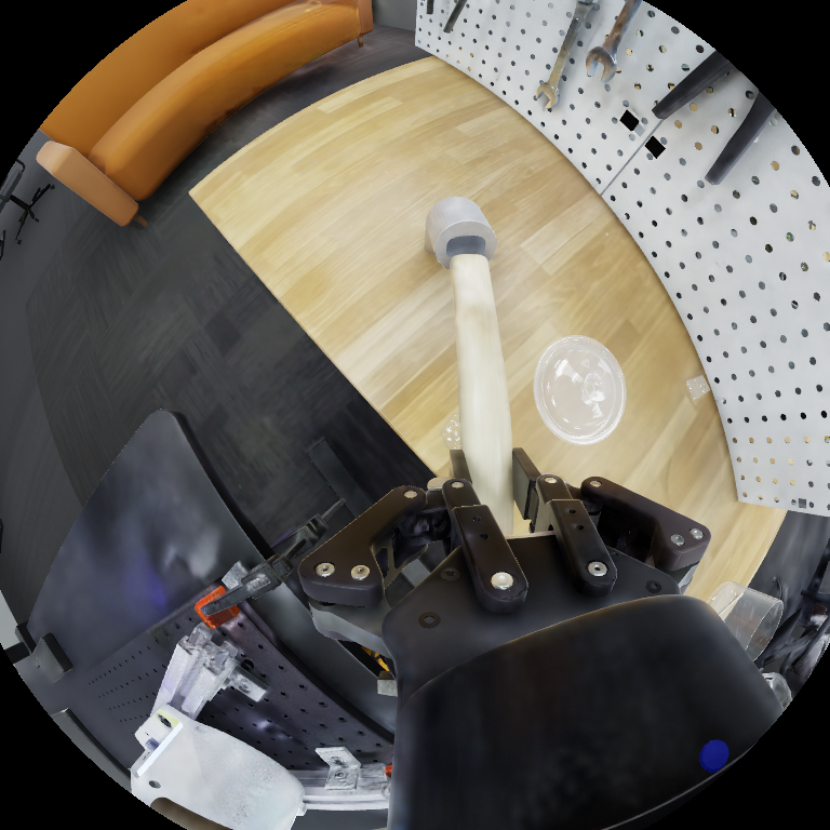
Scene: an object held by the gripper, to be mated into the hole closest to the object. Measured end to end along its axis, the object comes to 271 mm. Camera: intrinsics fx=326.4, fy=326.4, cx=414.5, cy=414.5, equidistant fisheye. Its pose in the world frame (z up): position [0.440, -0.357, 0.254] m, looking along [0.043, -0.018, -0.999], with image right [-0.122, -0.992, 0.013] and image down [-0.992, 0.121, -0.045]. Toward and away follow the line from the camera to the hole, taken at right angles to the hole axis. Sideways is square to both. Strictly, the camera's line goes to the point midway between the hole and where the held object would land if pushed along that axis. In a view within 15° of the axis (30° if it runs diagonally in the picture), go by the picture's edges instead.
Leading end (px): [468, 262]
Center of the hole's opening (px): [466, 247]
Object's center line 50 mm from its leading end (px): [475, 317]
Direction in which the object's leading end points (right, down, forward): [0.00, -0.94, 0.33]
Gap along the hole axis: 2.4 mm
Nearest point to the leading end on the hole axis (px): [467, 249]
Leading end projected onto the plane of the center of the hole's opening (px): [467, 260]

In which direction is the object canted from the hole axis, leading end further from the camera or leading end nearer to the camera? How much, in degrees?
Nearer, 5°

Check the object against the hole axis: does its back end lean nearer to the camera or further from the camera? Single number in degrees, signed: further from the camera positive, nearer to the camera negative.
+5

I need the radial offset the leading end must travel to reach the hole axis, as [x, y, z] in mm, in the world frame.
[5.0, 2.0, 10.8]

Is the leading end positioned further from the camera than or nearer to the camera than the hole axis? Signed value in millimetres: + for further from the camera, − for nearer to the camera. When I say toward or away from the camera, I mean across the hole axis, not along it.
+11.7

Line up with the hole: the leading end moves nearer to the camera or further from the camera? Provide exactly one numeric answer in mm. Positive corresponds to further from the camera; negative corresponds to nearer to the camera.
-11.7

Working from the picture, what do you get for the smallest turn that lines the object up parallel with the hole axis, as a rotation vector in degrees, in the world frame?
[3, 8, 7]

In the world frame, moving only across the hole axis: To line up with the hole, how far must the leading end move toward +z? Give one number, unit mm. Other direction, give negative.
+10.8

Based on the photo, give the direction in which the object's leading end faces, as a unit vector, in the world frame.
[0.95, -0.12, -0.29]

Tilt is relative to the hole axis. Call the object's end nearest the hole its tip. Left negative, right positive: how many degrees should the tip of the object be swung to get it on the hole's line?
-10°

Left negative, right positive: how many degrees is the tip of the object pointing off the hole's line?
10°
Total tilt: 11°
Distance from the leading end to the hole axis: 12.0 mm
